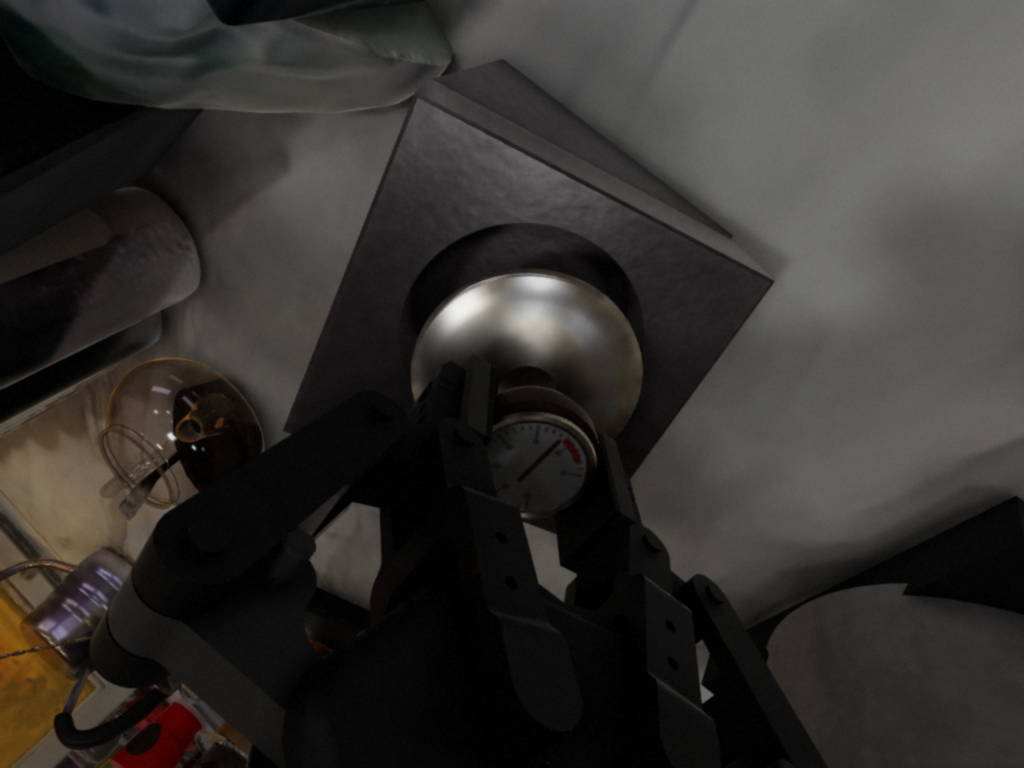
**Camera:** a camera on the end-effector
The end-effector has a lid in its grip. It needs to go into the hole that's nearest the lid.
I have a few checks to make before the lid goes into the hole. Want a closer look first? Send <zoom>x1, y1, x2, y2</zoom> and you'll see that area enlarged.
<zoom>300, 60, 710, 470</zoom>
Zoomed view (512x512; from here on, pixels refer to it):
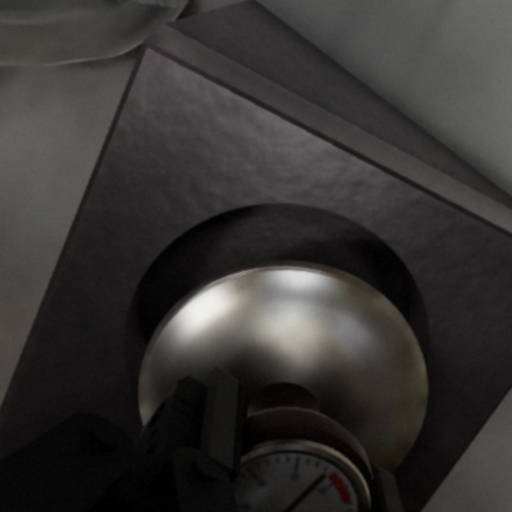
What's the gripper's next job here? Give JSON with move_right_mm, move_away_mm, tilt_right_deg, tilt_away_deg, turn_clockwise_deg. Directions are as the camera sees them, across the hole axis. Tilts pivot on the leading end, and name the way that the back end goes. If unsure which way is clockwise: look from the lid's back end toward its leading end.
{"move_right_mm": -0.8, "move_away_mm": -10.5, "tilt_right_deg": 0, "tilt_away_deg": 0, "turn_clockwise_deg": 0}
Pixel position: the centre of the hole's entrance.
[276, 355]
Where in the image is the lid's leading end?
[282, 397]
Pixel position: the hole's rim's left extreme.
[125, 364]
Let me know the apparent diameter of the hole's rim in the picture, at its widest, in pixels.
306 px
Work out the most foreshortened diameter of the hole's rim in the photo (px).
276 px
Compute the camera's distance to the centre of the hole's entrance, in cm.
20.2 cm
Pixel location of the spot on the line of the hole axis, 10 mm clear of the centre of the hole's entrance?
[278, 373]
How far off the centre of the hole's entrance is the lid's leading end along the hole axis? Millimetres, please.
2.8 mm
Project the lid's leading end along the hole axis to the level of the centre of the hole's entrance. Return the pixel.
[282, 391]
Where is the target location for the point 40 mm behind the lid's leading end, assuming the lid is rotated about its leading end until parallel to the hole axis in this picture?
[288, 488]
